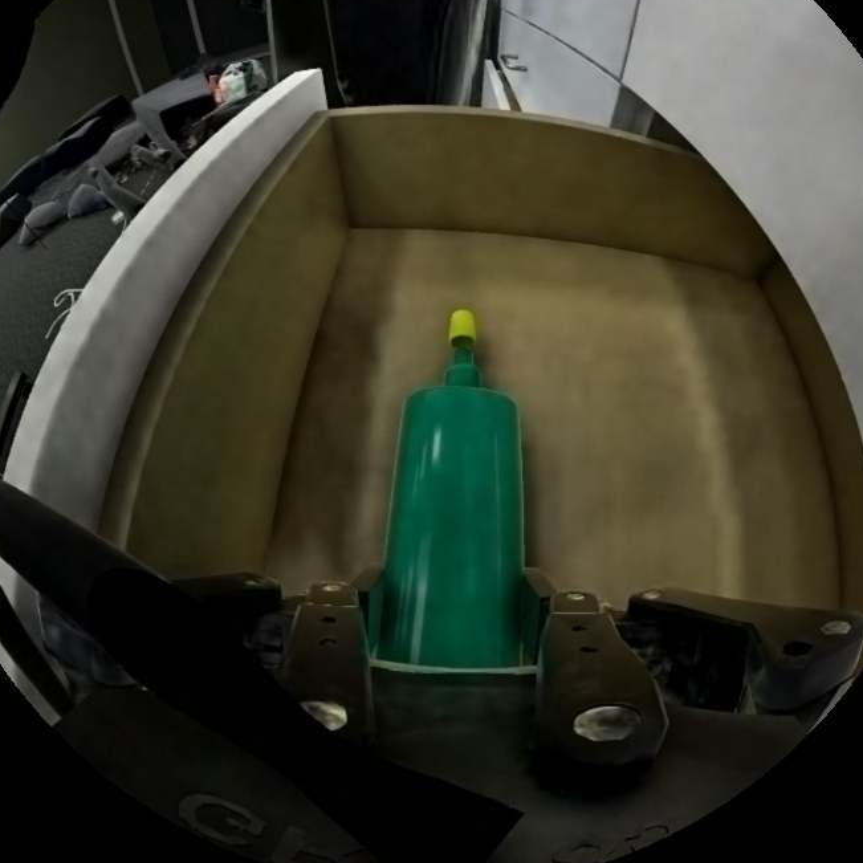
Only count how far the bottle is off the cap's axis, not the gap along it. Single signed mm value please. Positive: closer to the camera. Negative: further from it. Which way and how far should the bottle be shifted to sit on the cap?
5.9
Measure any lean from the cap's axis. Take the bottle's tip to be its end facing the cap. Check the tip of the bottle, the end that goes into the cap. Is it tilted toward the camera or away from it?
Away from it
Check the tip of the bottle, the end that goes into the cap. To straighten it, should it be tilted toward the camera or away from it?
Toward the camera
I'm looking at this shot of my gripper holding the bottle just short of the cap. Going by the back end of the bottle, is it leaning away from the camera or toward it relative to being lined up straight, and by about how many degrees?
Toward the camera, 6.9°
